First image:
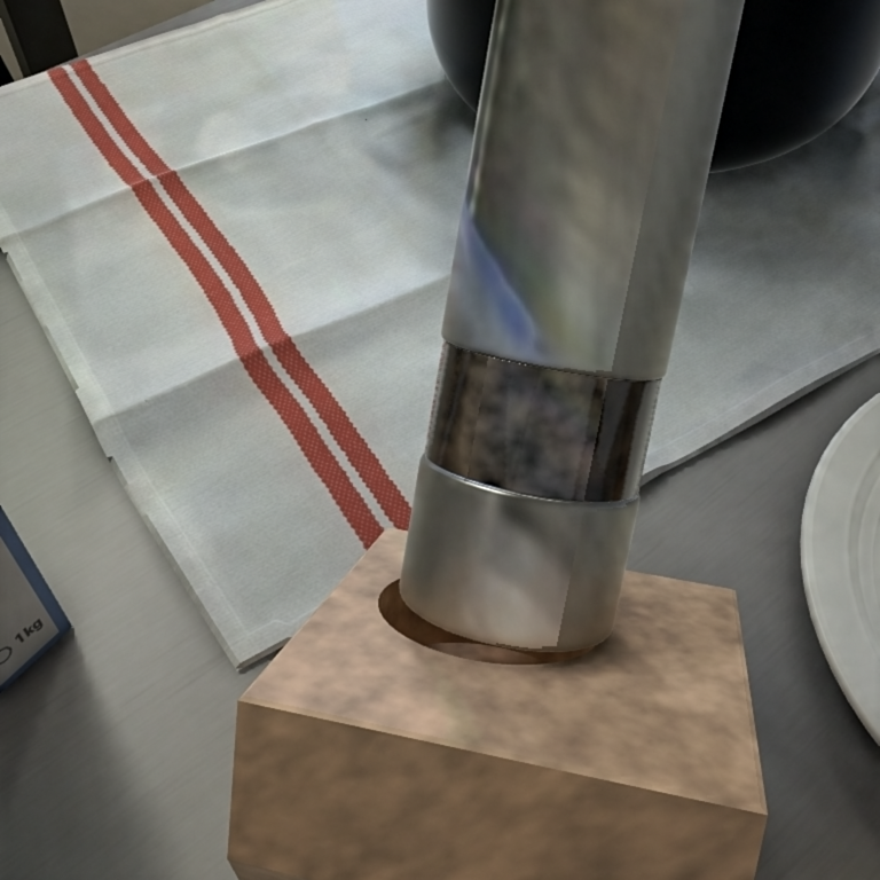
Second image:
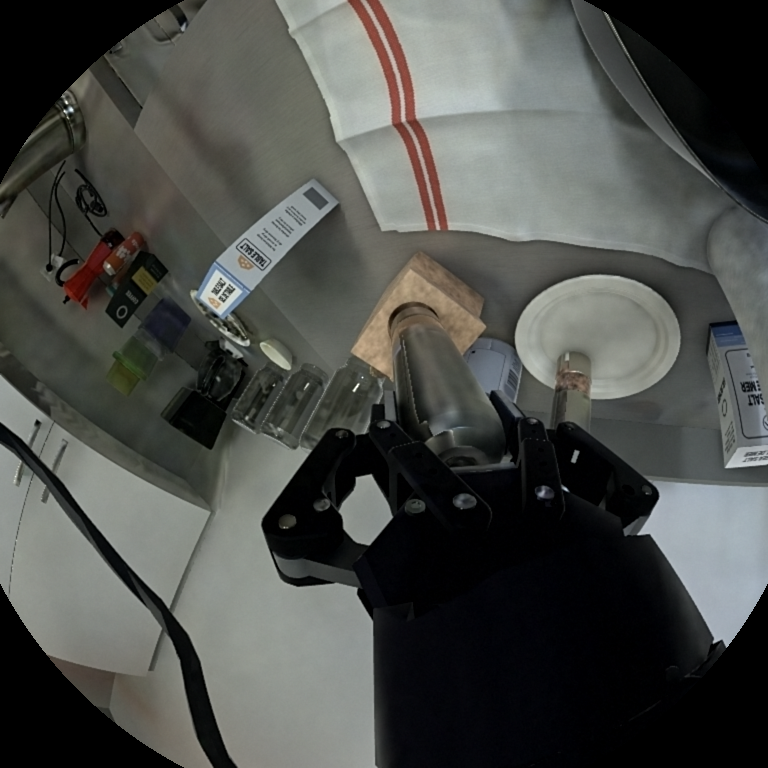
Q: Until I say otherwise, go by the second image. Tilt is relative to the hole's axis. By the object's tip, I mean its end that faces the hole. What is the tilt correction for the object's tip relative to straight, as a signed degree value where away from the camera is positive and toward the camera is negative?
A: -2°
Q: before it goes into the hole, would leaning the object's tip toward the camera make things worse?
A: no
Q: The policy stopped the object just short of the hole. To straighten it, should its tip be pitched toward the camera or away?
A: Its tip should be pitched toward the camera.
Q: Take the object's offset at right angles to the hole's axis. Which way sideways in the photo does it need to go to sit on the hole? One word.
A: left
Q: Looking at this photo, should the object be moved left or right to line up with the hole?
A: It should be moved left.
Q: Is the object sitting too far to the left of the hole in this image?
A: No
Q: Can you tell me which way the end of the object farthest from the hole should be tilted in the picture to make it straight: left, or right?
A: Left
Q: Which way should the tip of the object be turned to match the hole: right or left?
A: Right
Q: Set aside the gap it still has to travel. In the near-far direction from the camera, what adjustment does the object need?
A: Move it nearer the camera.
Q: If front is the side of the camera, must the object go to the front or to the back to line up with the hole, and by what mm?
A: To the front, 3.4 mm.
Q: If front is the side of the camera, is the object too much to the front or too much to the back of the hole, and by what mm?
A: Too much to the back, 3.4 mm.
